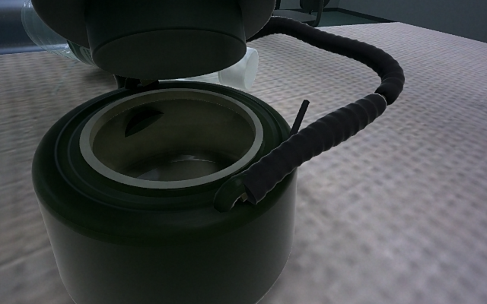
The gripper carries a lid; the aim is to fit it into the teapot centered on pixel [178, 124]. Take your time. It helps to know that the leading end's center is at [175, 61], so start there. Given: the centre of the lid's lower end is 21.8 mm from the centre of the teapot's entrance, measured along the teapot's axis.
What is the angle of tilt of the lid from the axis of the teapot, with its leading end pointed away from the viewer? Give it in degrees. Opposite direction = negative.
-37
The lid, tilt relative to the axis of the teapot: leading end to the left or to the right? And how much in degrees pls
4° right
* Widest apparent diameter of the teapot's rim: 166 px
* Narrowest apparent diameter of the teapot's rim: 90 px
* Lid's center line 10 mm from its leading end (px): [169, 25]
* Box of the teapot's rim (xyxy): [89, 90, 256, 180]
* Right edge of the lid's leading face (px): [244, 56]
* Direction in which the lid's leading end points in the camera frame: [0.14, 0.99, 0.07]
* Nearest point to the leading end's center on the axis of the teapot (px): [171, 61]
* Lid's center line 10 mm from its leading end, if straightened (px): [172, 23]
